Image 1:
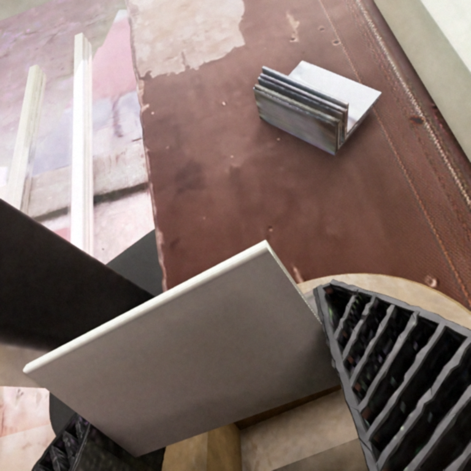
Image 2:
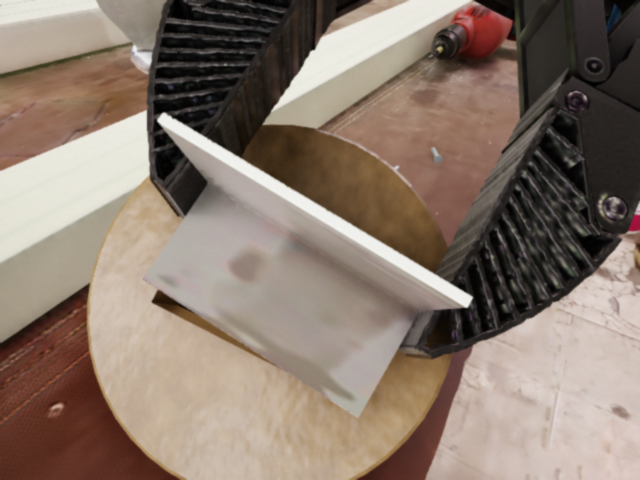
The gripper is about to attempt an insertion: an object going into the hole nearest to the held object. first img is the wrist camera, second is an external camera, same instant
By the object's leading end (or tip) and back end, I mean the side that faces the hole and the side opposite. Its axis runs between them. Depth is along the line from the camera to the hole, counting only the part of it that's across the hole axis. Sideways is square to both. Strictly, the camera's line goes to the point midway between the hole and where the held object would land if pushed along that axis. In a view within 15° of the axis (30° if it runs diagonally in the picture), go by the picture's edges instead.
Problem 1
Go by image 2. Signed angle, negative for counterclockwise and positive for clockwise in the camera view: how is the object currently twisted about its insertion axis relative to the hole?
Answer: 6°
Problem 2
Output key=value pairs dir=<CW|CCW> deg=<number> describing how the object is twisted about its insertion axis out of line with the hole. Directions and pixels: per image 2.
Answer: dir=CW deg=6
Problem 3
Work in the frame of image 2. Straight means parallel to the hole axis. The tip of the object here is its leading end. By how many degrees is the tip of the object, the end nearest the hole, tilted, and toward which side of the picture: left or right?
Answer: 3° to the left
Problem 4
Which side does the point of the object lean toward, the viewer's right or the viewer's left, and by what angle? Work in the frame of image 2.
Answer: The viewer's left, 3°
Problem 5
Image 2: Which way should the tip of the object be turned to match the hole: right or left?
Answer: Right
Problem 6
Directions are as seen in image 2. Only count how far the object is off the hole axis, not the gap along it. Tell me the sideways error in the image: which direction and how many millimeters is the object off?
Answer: Right, 7.6 mm
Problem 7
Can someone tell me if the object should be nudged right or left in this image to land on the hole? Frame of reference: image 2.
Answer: It should be nudged left.
